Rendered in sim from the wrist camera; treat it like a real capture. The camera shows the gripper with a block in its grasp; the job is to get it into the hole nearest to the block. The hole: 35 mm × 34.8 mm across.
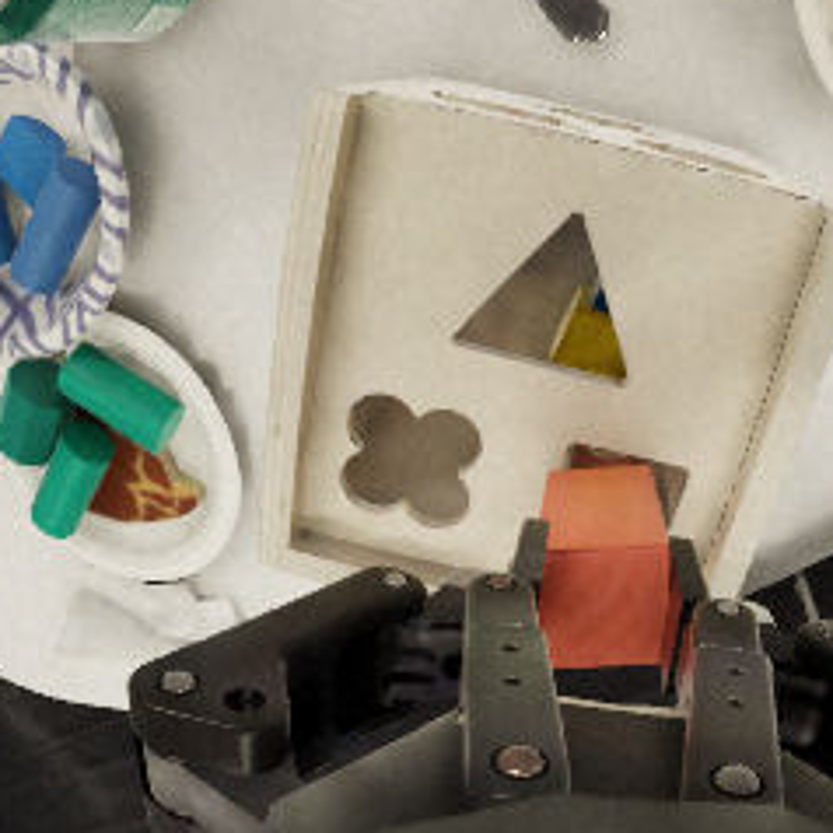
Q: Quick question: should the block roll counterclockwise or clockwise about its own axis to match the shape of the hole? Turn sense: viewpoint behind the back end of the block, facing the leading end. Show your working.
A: Across its leading end, its midline runs from [551, 518] to [653, 512]
Matched to the hole, that would run from [552, 504] to [651, 527]
So it's rolled about 18° counterclockwise
Answer: clockwise
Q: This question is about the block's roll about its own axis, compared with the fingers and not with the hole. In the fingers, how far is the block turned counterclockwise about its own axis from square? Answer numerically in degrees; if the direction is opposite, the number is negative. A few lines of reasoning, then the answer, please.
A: Across its leading end, its midline runs from [551, 518] to [653, 512]
Square in the fingers, that would run from [551, 509] to [652, 521]
So it's rolled about 11° counterclockwise
Answer: 11
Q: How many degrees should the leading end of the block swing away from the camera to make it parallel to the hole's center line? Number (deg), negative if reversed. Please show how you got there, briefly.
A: Leading end at [602, 515]
50 mm back along its center line: [605, 590]
If it were straight, that would be at [601, 627]
The difference has a component of 34.2 px closer to the camera
At about 3.45 px/mm, that's 34.2 / 3.45 = 9.9 mm
Its back end leans asin(9.9 / 50) = 11° that way, so its leading end points farther from the camera
Answer: -11
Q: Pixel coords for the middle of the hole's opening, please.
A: [614, 508]
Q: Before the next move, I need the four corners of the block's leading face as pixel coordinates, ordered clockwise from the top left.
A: [547, 469], [650, 463], [655, 559], [555, 566]
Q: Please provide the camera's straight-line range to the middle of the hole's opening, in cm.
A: 23.6 cm
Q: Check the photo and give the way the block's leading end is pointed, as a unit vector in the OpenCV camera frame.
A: [-0.01, -0.16, 0.99]
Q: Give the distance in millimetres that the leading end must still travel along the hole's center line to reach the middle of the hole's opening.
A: 3.9 mm
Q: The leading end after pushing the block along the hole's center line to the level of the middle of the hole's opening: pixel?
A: [602, 508]
